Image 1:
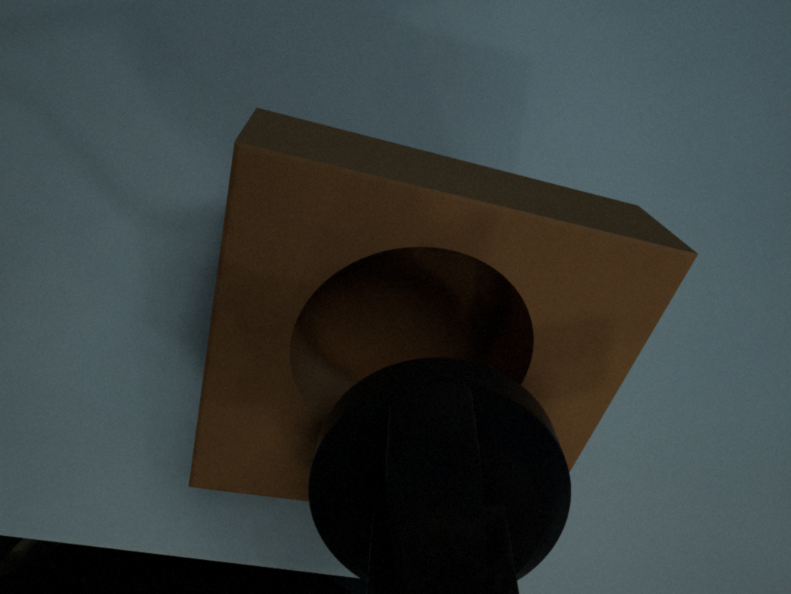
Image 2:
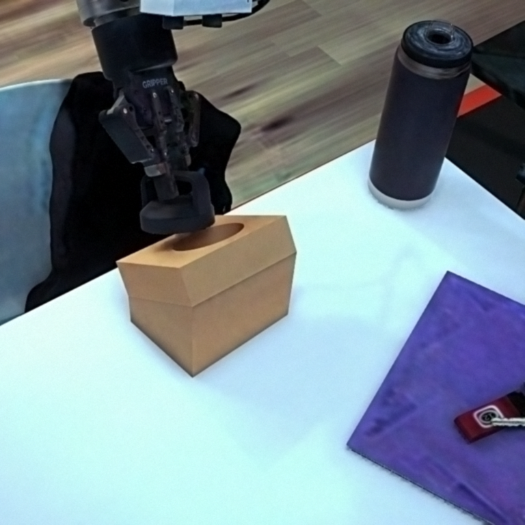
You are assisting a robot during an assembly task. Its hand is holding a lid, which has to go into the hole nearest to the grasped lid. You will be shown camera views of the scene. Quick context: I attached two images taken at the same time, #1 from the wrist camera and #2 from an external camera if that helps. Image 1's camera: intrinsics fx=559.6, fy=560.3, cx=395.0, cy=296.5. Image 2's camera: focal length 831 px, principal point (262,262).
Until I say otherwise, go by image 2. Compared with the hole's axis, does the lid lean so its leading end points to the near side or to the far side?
Far side
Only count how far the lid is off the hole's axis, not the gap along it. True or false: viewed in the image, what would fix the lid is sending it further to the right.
True
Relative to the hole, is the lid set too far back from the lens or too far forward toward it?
Too far back from the lens, 15.9 mm.
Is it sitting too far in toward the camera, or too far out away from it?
Too far out away from it
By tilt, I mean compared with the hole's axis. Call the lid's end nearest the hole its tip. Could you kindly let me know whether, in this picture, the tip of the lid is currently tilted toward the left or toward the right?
The tip is tilted toward the left.
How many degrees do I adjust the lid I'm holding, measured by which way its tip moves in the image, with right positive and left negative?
12°
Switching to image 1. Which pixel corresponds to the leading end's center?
(436,466)
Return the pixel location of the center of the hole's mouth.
(413,357)
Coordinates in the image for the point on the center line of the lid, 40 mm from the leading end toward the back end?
(441,568)
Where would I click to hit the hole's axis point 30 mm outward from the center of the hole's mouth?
(424,424)
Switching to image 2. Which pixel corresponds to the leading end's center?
(178,224)
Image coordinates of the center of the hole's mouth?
(208,236)
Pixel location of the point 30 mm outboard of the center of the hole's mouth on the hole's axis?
(199,208)
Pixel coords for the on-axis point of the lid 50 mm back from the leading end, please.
(173,176)
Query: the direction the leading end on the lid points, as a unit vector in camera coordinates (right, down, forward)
[0.07, 0.95, 0.29]
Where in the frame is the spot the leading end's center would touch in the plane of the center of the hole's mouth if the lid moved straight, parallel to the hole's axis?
(183,240)
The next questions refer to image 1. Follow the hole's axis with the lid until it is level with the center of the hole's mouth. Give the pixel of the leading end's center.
(429,425)
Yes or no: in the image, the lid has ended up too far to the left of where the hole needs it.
No
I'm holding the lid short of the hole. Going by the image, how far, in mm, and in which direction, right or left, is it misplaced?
1.3 mm, right
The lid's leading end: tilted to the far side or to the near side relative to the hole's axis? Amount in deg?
Far side, 12 deg
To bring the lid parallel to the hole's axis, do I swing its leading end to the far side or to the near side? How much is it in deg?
Near side, 12 deg
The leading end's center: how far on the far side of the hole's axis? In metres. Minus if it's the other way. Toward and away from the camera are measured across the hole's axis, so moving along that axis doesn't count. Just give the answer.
0.0294
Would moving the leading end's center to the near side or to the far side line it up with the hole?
Near side
